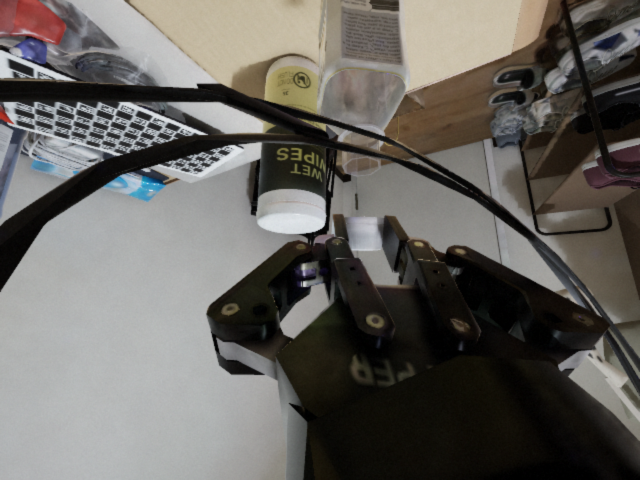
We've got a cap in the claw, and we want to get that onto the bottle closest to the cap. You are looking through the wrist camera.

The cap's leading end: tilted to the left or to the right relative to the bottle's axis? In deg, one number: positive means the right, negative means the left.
2
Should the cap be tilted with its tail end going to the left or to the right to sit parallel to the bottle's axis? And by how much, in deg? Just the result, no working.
2 degrees right
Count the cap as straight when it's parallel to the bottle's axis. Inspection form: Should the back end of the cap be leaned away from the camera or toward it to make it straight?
The back end should be leaned 14° toward the camera.
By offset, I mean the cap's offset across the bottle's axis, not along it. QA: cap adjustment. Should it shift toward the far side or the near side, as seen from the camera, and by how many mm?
Near side, 13 mm
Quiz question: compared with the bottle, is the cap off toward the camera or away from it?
Away from it
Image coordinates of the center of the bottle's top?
(361, 167)
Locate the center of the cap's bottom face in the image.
(360, 218)
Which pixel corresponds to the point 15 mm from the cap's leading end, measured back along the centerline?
(360, 239)
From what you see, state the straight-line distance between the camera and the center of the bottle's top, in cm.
17.8 cm
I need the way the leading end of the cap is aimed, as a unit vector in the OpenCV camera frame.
[0.01, -1.00, -0.01]
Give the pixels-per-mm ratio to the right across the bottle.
1.5
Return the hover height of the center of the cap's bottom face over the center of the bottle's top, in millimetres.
32
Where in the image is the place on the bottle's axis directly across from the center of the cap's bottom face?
(362, 212)
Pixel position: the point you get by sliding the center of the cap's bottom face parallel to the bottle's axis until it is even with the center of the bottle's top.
(359, 176)
